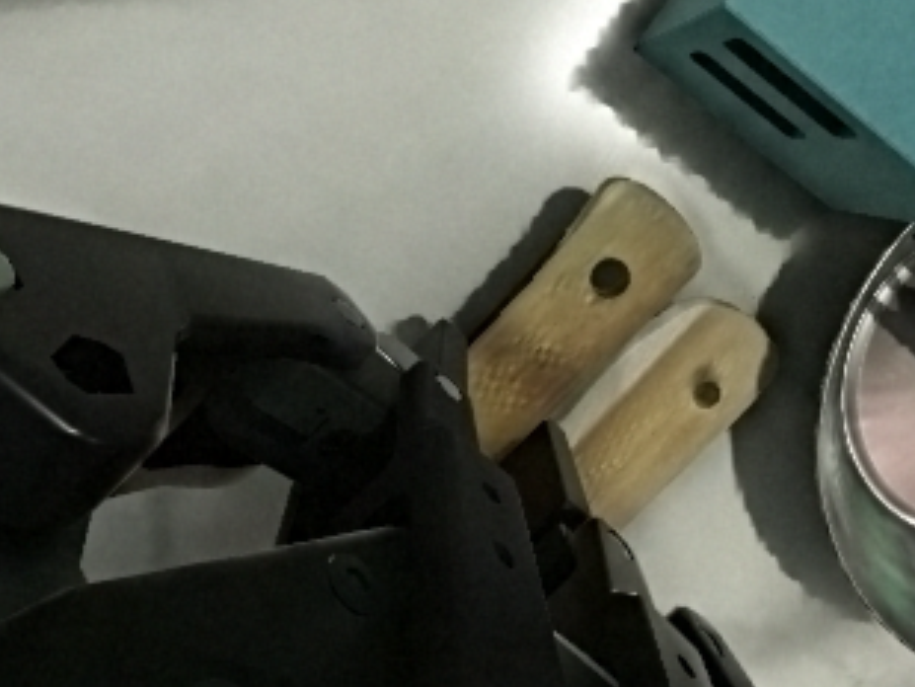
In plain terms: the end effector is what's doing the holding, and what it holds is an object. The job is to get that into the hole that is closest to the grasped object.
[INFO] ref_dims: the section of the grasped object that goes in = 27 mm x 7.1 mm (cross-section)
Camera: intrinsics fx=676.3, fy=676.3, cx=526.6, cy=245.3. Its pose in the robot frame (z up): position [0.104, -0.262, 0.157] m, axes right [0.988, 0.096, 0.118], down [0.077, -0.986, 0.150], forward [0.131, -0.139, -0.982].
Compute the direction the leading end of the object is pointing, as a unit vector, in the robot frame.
[0.62, 0.79, 0.05]
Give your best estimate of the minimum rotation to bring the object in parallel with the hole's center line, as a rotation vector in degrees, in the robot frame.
[-3, 2, 8]
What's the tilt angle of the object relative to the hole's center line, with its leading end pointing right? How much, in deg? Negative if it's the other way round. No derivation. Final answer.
+8
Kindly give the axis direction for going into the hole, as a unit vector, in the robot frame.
[0.51, 0.86, 0.00]
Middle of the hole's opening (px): (748, 96)
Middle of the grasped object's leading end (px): (670, 205)
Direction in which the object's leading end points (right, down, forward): [0.69, -0.72, -0.08]
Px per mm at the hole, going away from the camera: 1.6
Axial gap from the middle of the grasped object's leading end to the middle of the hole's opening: 26.0 mm
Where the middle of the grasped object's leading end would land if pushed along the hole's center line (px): (747, 100)
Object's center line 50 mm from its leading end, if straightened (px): (528, 401)
